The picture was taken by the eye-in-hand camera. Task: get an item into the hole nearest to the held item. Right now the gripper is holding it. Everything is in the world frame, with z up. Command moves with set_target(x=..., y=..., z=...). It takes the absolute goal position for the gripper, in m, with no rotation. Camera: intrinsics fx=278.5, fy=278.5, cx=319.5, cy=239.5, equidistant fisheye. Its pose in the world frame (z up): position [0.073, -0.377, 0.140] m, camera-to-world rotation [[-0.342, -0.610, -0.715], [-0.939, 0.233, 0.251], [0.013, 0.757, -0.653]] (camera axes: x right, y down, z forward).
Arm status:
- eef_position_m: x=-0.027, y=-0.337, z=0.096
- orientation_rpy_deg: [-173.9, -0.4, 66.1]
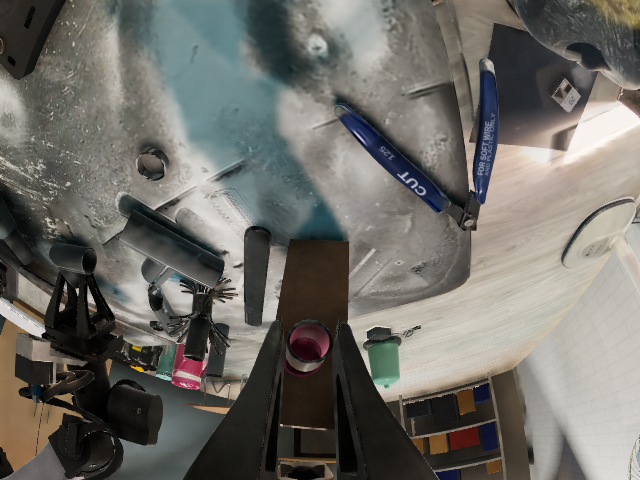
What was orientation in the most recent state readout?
[-173.9, -0.4, 66.1]

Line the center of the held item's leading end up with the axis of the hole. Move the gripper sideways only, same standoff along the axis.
set_target(x=-0.026, y=-0.334, z=0.090)

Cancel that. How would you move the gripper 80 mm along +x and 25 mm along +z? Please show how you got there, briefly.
Now at x=-0.027, y=-0.337, z=0.096
Move by x=0.080, y=0.000, z=0.025
x: -0.027 + 0.080 = 0.053
y: -0.337 + 0.000 = -0.337
z: 0.096 + 0.025 = 0.121
Final answer: set_target(x=0.053, y=-0.337, z=0.121)
